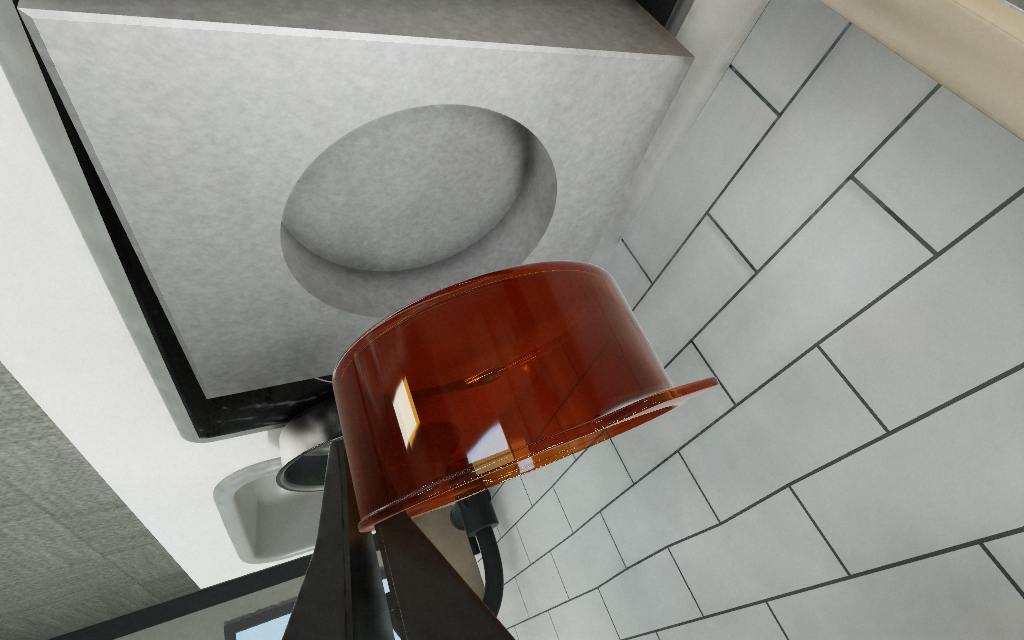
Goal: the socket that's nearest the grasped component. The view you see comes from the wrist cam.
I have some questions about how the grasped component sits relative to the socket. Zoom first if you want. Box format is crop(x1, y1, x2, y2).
crop(120, 20, 740, 640)
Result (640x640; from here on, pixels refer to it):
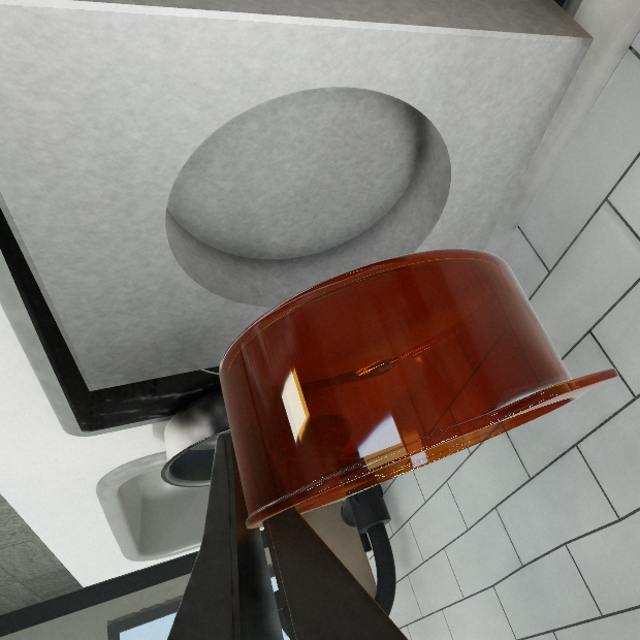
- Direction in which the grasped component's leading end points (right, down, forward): [-0.36, -0.88, 0.31]

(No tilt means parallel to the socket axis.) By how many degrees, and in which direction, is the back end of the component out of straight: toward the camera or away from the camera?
12°, away from the camera
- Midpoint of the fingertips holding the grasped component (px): (244, 443)
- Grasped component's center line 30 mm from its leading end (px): (408, 429)

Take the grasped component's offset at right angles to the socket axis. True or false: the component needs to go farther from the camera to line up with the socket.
False

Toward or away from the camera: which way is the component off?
Away from the camera
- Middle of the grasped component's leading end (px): (369, 323)
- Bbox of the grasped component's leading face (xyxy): [219, 243, 503, 382]
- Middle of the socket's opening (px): (321, 219)
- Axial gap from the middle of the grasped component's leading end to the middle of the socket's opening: 37.2 mm

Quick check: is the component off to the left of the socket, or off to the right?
It's off to the right.

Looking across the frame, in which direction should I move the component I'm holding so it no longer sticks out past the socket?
To the left.
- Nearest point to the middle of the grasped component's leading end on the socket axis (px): (361, 317)
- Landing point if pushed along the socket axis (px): (328, 227)
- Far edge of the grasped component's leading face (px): (382, 356)
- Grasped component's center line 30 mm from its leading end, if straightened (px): (410, 422)
